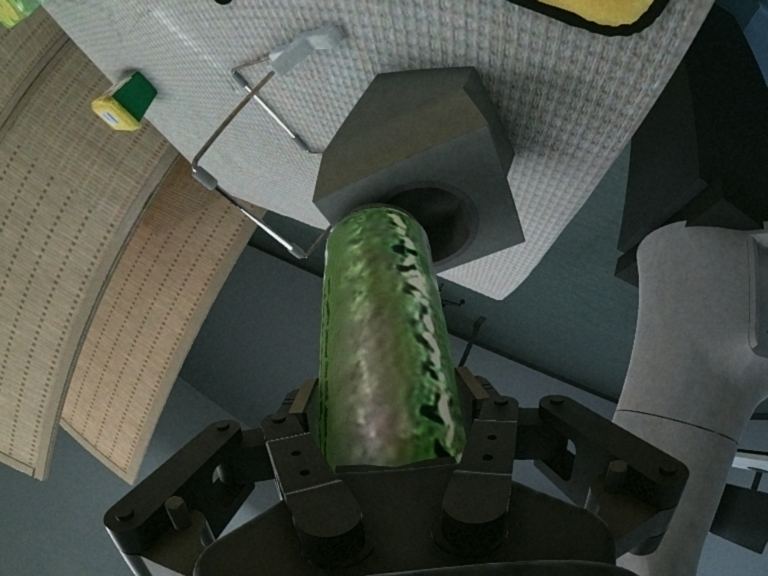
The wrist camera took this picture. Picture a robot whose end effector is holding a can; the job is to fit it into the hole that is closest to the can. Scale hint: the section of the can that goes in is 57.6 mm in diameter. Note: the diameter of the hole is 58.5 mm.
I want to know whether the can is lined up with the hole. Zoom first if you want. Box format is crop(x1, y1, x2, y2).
crop(120, 110, 510, 500)
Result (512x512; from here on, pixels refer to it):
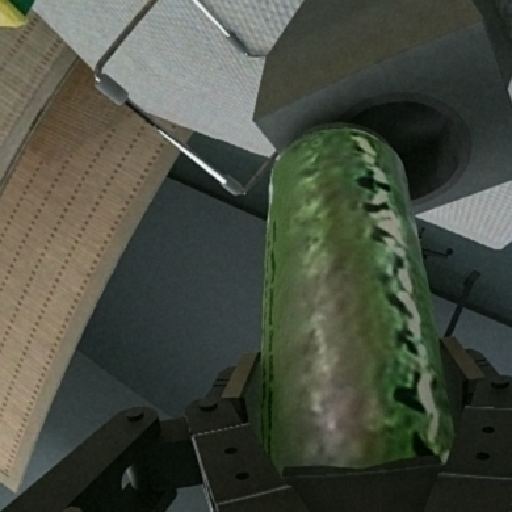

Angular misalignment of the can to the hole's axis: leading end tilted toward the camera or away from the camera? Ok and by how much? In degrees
Toward, 1 degree

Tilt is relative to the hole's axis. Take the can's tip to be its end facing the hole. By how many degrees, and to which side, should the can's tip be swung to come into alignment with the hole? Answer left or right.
2 degrees, right

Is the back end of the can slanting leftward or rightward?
It slants rightward.
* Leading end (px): x=336, y=169
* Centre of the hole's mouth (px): x=397, y=156
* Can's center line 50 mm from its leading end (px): x=343, y=263
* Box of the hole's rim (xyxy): [331, 101, 462, 203]
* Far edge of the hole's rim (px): x=398, y=203
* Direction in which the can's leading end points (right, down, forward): [-0.06, -0.77, 0.64]
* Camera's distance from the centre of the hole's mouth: 20.4 cm
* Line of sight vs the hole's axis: 41 degrees
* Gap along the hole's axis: 3.5 mm
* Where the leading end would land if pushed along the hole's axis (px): x=336, y=164
